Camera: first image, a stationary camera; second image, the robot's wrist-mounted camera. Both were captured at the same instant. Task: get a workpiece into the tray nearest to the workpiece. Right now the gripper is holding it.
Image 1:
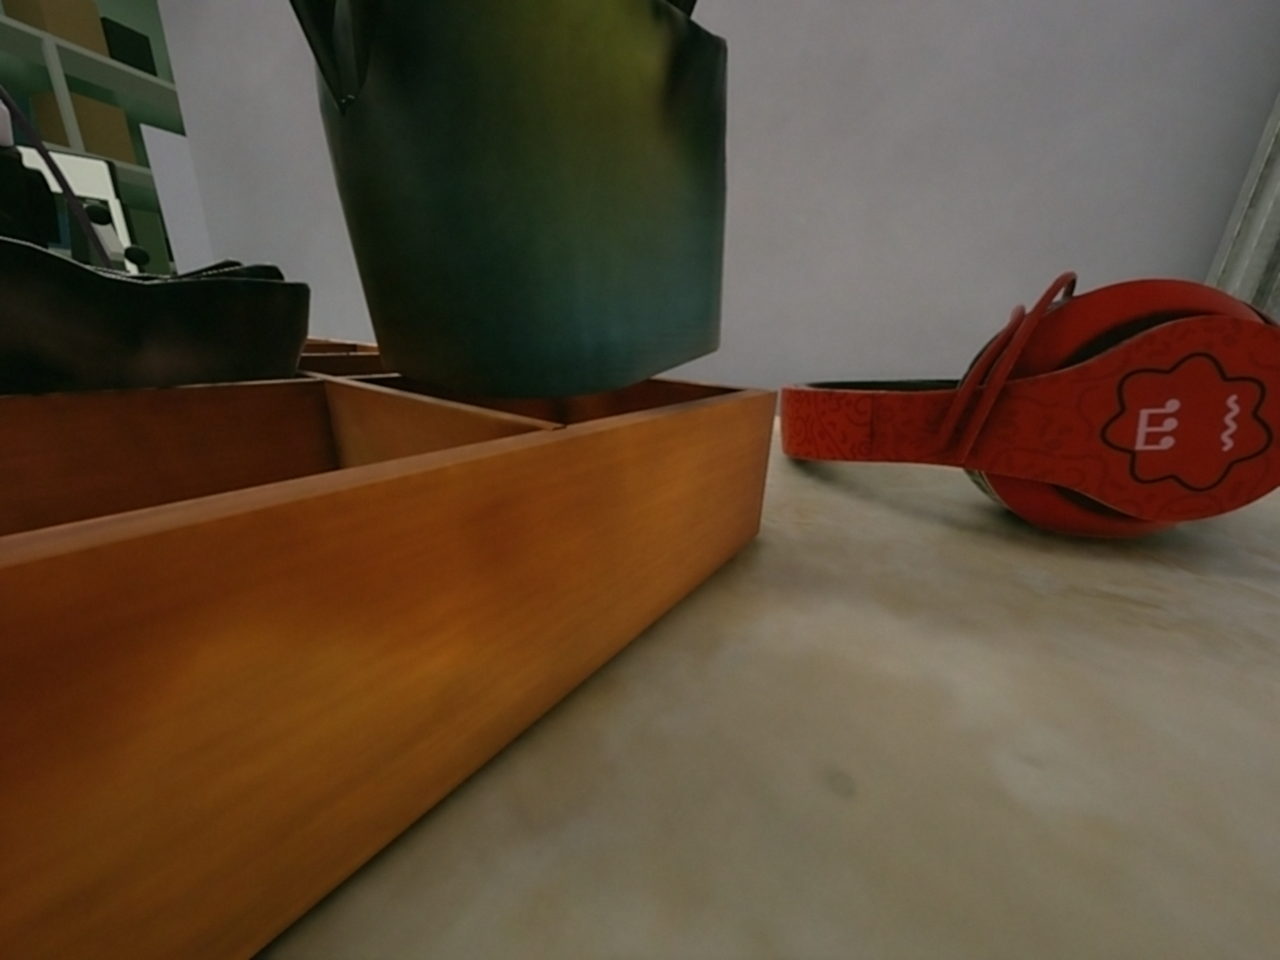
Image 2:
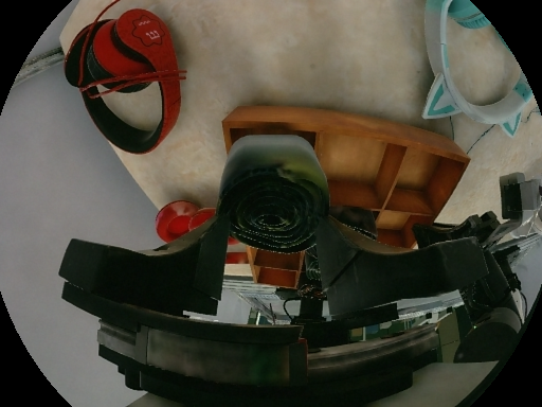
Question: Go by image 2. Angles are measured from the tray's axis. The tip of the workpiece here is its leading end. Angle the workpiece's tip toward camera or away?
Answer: toward
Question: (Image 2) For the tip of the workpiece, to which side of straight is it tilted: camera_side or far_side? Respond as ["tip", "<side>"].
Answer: ["tip", "far_side"]
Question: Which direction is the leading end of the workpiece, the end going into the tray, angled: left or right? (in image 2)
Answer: left
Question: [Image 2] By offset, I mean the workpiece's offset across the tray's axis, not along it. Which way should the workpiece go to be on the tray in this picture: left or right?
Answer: right
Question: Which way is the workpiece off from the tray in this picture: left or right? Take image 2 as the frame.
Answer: left
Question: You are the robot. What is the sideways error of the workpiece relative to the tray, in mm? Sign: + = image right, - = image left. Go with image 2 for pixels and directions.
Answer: -1 mm
